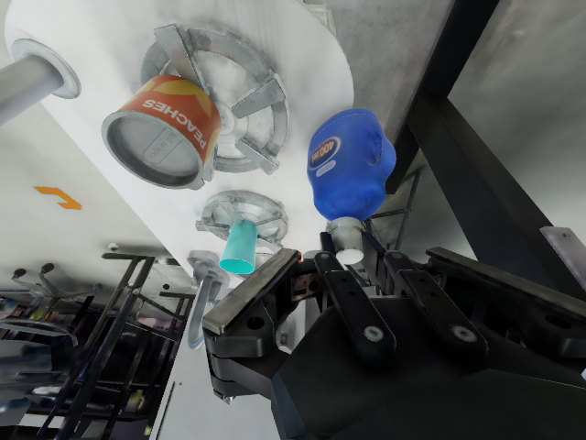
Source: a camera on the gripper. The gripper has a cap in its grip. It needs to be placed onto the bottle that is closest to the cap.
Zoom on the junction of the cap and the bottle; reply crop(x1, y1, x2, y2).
crop(290, 200, 390, 300)
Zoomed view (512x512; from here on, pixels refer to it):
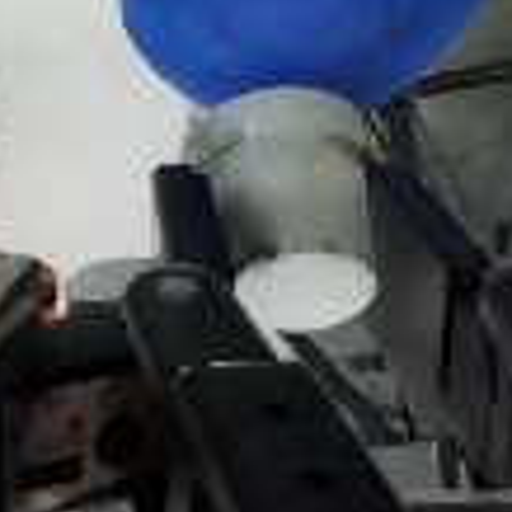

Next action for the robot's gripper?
Tilt the cap's tail end 3 degrees to the left and 4 degrees further from the camera, pivoting on its leading end. Move the cap 7 mm to the right and 5 mm nearer to the camera. Then slide it straight on.

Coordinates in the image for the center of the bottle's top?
(325, 94)

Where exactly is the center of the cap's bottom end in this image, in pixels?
(277, 145)

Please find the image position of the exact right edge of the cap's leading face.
(369, 132)

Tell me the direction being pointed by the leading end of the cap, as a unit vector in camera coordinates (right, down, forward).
[0.03, -0.75, 0.66]

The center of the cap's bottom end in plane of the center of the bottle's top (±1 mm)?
no

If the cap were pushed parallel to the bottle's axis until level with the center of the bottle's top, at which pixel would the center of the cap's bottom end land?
(274, 121)

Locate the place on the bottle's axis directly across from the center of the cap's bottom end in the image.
(328, 118)

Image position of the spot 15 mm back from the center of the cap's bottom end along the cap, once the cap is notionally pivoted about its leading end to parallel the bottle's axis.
(286, 235)
